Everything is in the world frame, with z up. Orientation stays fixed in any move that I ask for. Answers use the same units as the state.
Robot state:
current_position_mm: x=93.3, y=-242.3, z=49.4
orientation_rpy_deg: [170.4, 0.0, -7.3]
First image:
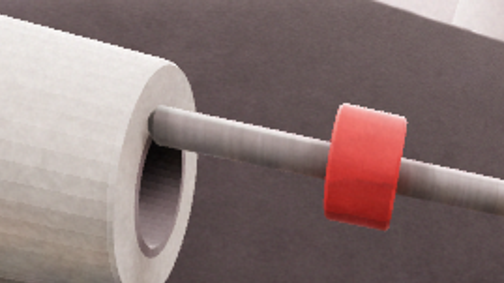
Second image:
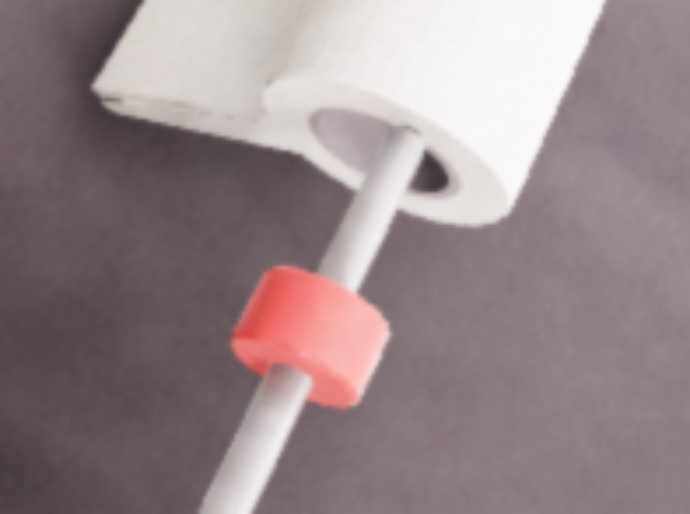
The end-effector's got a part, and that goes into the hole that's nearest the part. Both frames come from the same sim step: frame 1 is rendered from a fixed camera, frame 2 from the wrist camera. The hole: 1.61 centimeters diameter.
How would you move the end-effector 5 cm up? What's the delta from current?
x=0.0, y=0.0, z=50.0
